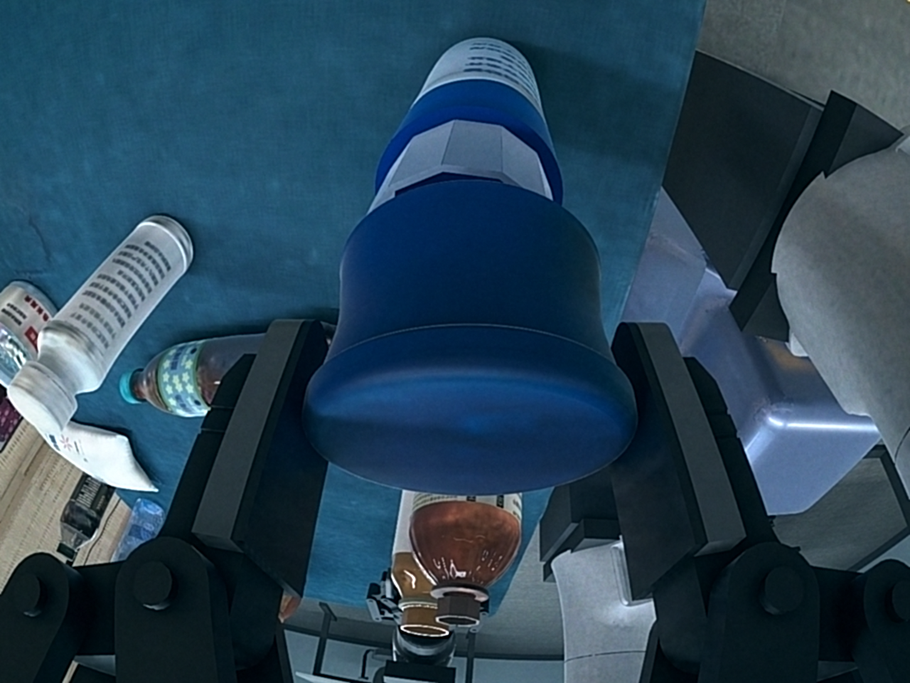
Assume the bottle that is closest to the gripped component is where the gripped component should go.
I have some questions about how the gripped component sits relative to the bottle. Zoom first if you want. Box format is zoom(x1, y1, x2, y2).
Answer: zoom(180, 90, 630, 540)
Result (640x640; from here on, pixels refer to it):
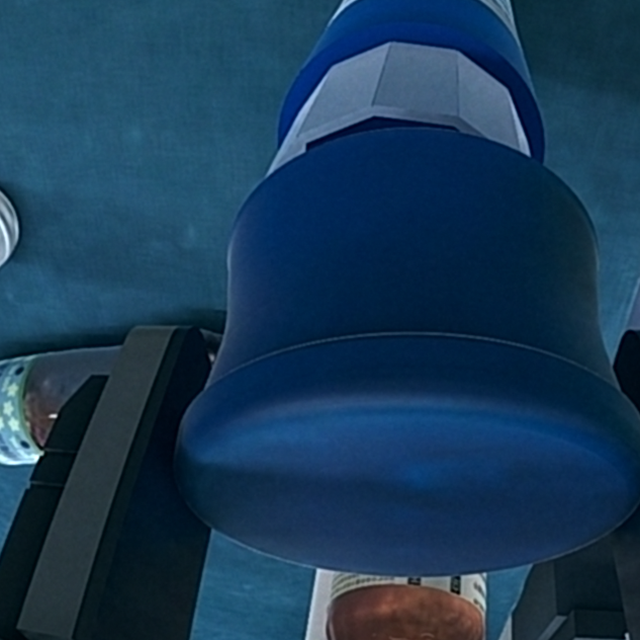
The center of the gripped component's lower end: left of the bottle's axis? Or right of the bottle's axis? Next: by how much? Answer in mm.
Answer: Right, 2 mm
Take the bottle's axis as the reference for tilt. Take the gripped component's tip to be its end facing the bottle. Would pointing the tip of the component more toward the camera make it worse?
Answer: Yes
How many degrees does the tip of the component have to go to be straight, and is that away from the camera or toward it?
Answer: 13°, away from the camera
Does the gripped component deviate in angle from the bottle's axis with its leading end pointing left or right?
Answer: Left
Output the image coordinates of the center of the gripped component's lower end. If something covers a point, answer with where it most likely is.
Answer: (413, 275)
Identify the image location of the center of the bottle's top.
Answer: (397, 243)
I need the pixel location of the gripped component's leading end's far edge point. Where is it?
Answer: (397, 374)
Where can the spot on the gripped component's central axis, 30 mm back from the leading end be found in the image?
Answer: (411, 499)
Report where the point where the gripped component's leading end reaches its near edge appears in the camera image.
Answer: (436, 124)
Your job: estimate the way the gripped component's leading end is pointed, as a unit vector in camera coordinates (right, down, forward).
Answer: [0.02, -0.83, 0.56]
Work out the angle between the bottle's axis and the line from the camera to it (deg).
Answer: 33°
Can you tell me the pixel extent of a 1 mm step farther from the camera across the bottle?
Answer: 6.2
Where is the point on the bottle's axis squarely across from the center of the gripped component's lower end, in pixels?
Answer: (393, 272)
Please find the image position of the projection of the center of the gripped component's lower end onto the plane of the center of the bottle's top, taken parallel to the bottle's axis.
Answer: (415, 245)
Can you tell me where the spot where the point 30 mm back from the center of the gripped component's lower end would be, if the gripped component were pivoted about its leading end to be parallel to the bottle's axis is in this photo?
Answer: (395, 464)
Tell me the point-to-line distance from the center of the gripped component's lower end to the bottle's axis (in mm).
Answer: 2 mm
